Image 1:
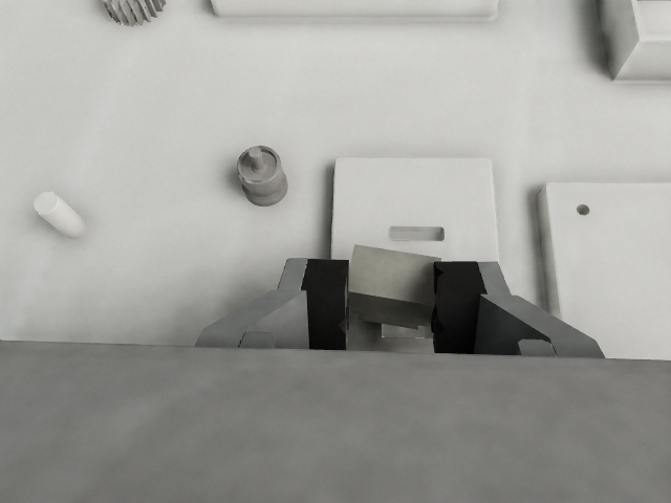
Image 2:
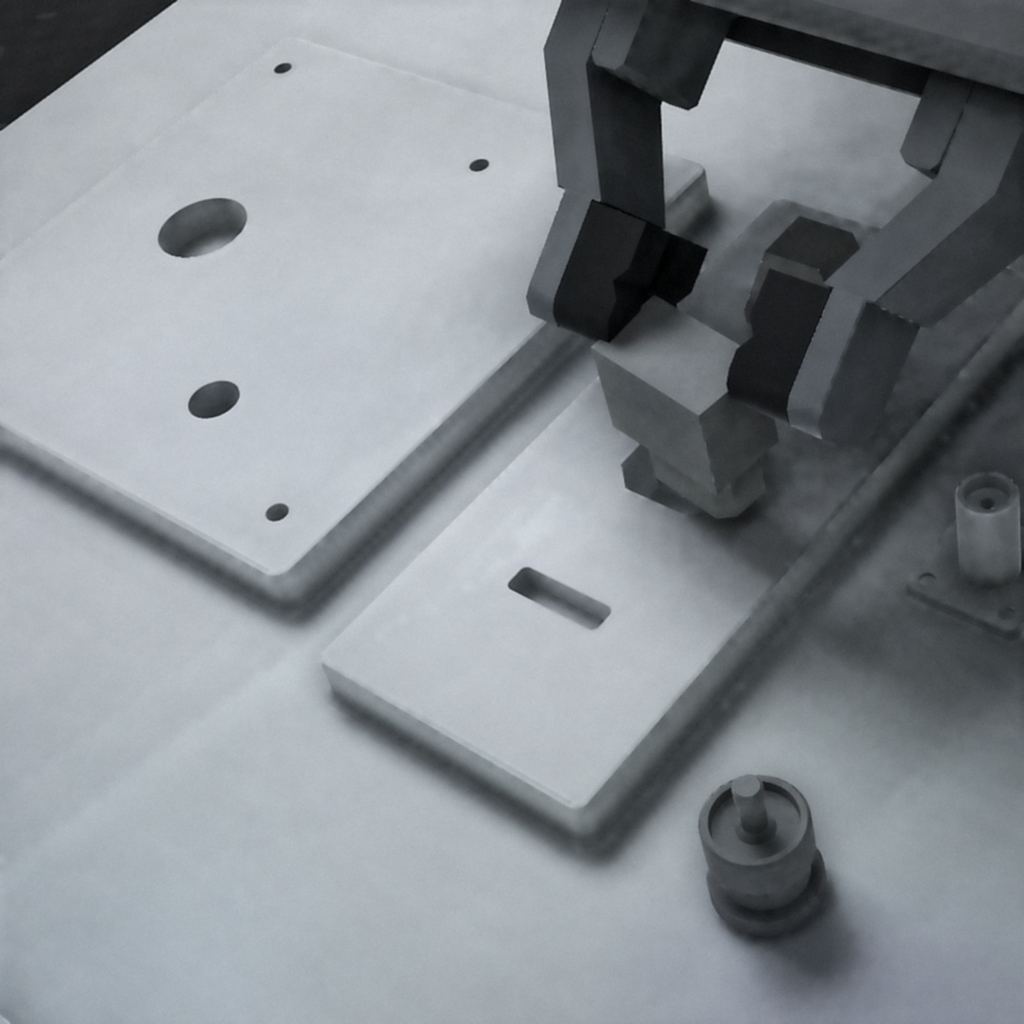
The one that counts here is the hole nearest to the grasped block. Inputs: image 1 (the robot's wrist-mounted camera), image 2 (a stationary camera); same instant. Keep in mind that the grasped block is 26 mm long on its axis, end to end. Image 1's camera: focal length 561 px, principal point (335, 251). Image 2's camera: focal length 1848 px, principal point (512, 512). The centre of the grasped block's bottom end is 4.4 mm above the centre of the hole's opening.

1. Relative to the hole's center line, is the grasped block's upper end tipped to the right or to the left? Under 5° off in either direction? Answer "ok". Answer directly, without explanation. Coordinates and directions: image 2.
ok
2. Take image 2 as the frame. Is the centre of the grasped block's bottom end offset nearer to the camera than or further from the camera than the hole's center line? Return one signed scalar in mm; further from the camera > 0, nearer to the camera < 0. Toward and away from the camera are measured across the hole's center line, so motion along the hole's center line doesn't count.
-6
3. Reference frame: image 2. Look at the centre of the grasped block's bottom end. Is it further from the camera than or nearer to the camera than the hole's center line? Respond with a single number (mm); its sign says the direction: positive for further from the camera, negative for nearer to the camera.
-6
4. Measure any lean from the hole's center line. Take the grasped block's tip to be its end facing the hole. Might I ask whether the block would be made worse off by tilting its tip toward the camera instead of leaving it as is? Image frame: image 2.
No
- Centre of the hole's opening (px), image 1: (414, 320)
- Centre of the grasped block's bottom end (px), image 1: (390, 310)
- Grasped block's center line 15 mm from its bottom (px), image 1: (392, 291)
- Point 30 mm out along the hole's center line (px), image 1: (426, 286)
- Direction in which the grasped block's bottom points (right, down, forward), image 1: [0.06, 0.42, 0.90]
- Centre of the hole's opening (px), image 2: (676, 479)
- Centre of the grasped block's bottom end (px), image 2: (705, 480)
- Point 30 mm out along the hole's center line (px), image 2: (643, 327)
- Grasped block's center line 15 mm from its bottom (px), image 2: (689, 410)
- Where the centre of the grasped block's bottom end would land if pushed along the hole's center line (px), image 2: (709, 501)
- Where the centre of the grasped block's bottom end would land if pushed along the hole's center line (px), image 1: (389, 315)
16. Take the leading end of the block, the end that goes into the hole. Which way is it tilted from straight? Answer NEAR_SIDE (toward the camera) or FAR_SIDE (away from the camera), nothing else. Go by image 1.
NEAR_SIDE
